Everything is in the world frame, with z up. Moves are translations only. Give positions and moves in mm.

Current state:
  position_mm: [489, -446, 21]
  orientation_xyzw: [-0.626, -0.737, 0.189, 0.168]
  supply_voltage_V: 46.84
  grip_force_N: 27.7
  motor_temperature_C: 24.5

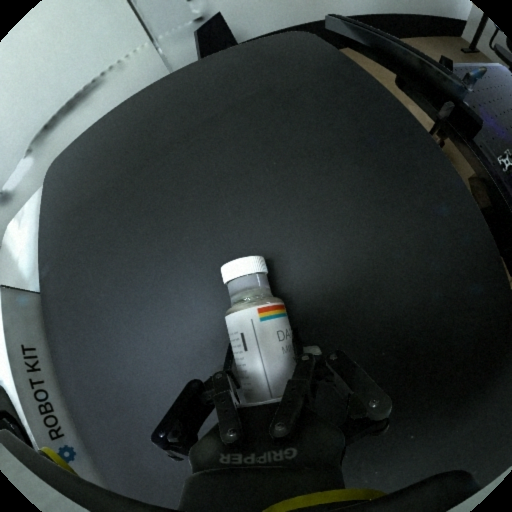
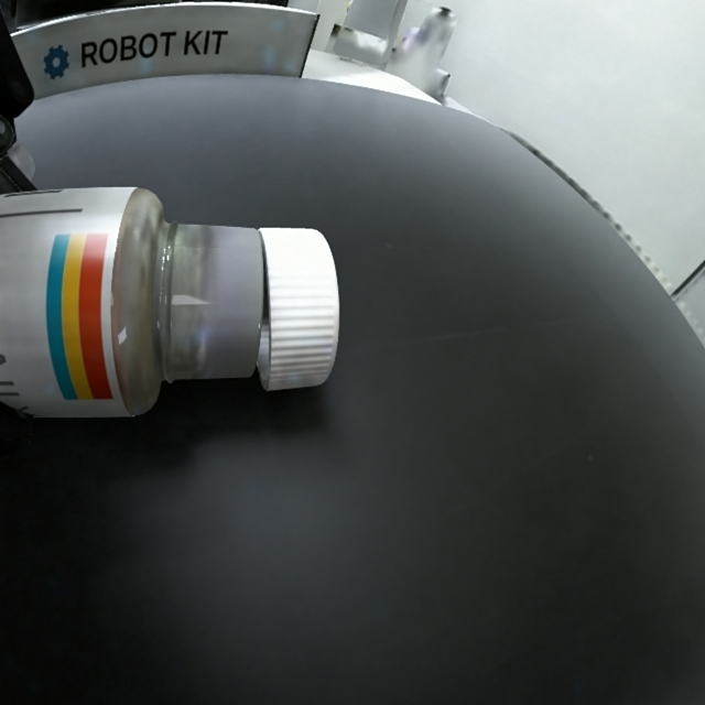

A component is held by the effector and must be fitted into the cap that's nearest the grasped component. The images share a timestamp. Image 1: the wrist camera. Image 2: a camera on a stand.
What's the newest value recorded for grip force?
27.7 N
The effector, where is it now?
[489, -446, 21]
